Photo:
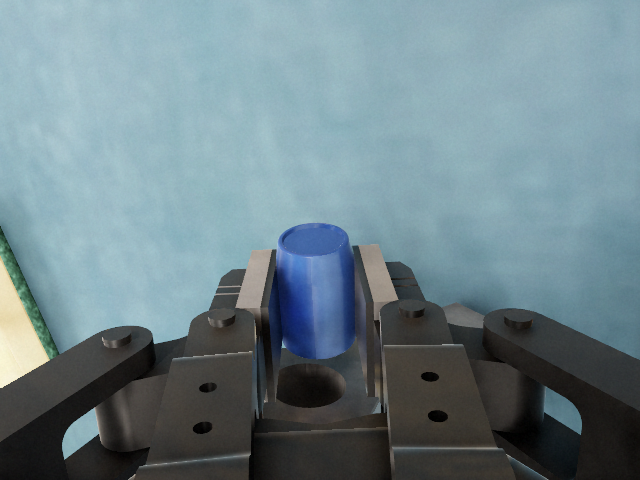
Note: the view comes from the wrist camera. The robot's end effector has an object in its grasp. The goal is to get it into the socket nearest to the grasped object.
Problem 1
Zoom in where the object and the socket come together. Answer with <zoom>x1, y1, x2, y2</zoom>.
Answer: <zoom>180, 170, 460, 450</zoom>
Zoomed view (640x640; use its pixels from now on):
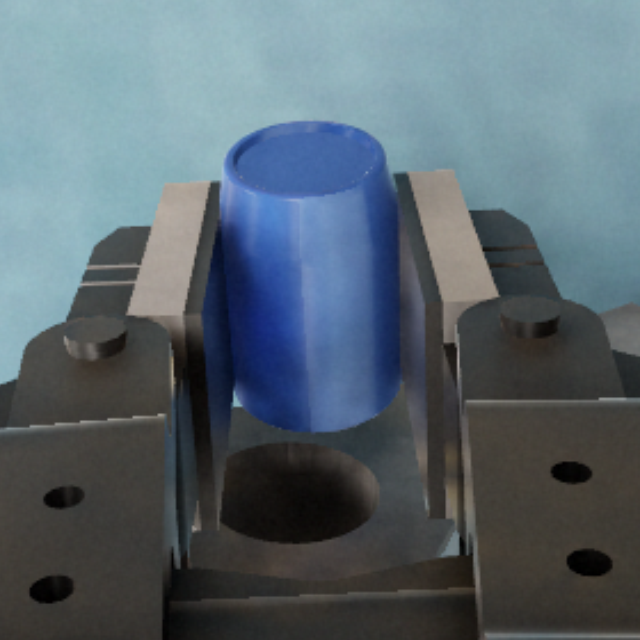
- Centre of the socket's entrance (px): (292, 489)
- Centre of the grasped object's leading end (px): (317, 379)
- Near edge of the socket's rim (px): (289, 543)
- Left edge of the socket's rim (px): (203, 487)
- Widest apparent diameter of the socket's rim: 177 px
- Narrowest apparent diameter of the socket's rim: 101 px
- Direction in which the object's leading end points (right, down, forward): [0.05, 0.87, 0.48]
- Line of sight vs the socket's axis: 56.1°
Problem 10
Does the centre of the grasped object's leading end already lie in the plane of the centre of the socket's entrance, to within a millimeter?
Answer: No
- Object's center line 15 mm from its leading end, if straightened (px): (321, 259)
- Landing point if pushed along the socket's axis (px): (314, 459)
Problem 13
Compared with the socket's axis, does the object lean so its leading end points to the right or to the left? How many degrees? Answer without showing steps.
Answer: 4.3° right
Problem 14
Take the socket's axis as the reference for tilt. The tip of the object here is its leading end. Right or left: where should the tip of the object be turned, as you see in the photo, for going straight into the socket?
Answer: left
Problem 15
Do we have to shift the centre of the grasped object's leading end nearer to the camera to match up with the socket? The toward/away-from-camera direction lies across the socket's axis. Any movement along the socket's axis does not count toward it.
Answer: Yes
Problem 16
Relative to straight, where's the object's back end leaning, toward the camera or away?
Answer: It's leaning toward the camera.
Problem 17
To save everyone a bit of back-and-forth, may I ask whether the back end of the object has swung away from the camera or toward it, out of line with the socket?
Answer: Toward
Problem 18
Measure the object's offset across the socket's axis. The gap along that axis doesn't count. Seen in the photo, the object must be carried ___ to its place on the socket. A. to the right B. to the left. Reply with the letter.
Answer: B
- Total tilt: 9.4°
